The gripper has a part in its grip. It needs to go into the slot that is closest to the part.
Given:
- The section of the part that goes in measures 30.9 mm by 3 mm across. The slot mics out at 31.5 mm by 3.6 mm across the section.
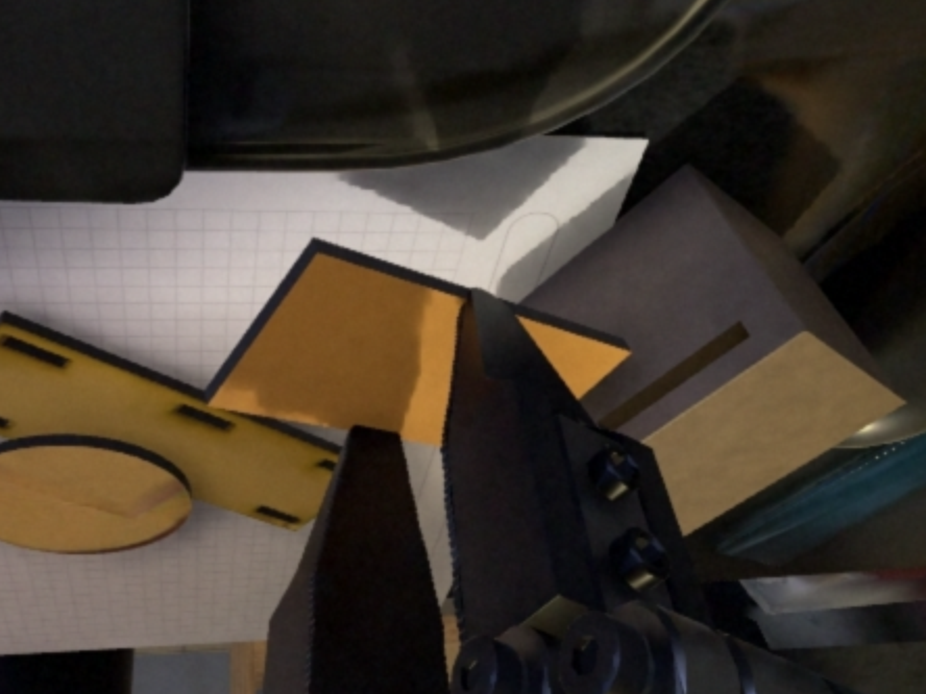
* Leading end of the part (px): (568, 401)
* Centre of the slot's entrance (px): (669, 381)
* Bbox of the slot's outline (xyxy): [596, 320, 750, 438]
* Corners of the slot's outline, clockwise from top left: (596, 422), (740, 320), (750, 336), (603, 438)
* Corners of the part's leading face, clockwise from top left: (511, 445), (623, 338), (632, 352), (517, 459)
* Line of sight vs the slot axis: 38 degrees
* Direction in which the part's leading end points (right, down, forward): [0.82, 0.27, 0.51]
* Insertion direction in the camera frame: [0.76, 0.41, 0.51]
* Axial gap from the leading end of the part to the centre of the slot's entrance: 12.1 mm
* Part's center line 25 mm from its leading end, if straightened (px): (468, 351)
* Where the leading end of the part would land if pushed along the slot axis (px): (610, 422)

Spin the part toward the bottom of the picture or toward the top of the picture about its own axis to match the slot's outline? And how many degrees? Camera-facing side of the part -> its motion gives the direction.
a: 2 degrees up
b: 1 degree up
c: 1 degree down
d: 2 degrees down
d

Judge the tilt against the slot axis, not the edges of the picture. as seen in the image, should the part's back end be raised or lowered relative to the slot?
it should be raised.

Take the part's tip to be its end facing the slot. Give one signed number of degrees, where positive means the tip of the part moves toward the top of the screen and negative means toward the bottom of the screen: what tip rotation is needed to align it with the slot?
-9

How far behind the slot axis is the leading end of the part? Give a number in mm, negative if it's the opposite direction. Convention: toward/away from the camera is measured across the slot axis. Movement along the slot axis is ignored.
6.9

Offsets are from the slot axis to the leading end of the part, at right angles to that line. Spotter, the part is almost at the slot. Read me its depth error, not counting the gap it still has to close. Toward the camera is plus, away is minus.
-6.9 mm
